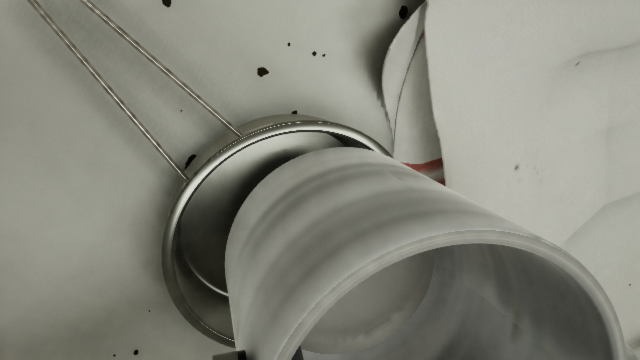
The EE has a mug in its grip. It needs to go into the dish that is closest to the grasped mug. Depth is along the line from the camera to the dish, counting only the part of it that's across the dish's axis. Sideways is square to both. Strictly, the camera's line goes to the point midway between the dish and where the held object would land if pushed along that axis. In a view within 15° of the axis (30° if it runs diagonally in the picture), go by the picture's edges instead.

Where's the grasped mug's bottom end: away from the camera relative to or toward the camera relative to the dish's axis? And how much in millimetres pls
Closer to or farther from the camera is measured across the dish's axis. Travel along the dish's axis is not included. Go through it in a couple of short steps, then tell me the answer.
Leading end at (337, 256), dish at (297, 246)
Gap along the axis ≈ 10.8 mm
Pushed straight in, it lands at (327, 242)
Its miss has a component of 13.0 px away from the camera
Scale that way ≈ 2.16 px/mm
Offset = 13.0 / 2.16 = 6.0 mm
=> 6.0 mm away

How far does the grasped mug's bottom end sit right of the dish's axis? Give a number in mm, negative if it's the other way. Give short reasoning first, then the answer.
Leading end at (337, 256), dish at (297, 246)
Gap along the axis ≈ 10.8 mm
Pushed straight in, it lands at (327, 242)
Its miss has a component of 27.8 px right
Scale that way ≈ 2.65 px/mm
Offset = 27.8 / 2.65 = 10.5 mm
=> 10.5

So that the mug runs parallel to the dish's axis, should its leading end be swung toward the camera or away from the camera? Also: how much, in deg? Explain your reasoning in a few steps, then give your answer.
If it were straight, the mug would be seen about 38° from end-on
It's seen about 25° from end-on
Its back end leans 38 - 25 = 13° toward the camera, so its leading end points away from the camera
=> 13° toward
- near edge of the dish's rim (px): (235, 153)
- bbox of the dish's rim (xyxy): [175, 132, 404, 345]
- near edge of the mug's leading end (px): (279, 165)
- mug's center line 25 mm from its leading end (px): (357, 283)
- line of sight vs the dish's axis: 35°
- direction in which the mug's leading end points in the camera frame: [-0.22, -0.22, 0.95]
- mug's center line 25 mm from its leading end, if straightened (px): (364, 295)
